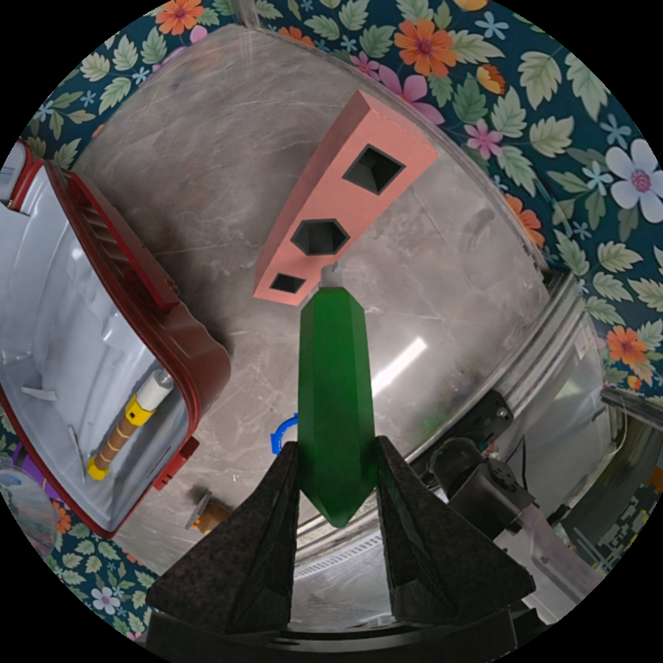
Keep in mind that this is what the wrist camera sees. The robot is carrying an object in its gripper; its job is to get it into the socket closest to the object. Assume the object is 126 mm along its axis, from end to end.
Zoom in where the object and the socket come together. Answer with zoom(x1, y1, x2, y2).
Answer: zoom(190, 140, 540, 490)
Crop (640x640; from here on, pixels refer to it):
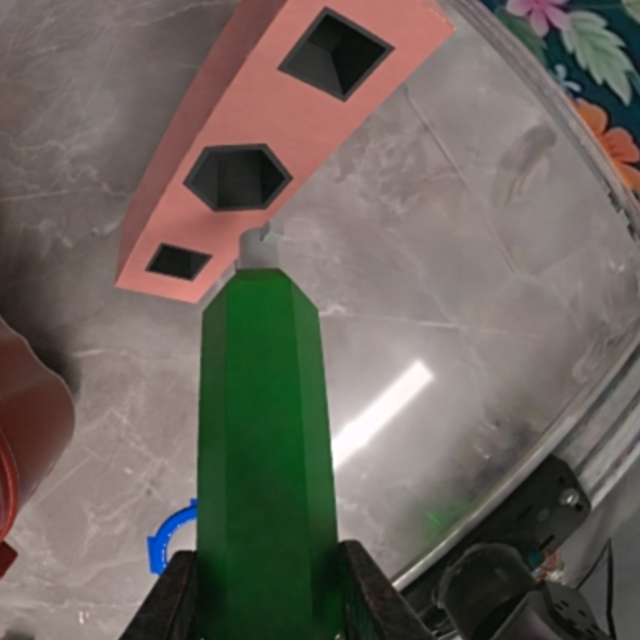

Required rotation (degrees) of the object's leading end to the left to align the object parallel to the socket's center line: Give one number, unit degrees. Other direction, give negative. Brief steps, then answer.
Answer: Leading end at [258, 240]
50 mm back along its center line: [262, 389]
If it were straight, that would be at [266, 396]
The difference has a component of 4.0 px to the left
At about 3.91 px/mm, that's 4.0 / 3.91 = 1.0 mm
Its back end leans asin(1.0 / 50) = 1° that way, so its leading end points to the right
=> 1

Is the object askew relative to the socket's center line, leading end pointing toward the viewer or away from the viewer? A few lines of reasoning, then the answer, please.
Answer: If it were straight, the object would be seen about 53° from end-on
It's seen about 48° from end-on
Its back end leans 53 - 48 = 5° toward the viewer, so its leading end points away from the viewer
=> away
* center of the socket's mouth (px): [237, 180]
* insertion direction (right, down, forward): [-0.05, -0.92, 0.39]
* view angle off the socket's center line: 46 deg
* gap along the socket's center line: 24.3 mm
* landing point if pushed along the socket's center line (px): [254, 183]
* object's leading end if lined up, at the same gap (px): [239, 237]
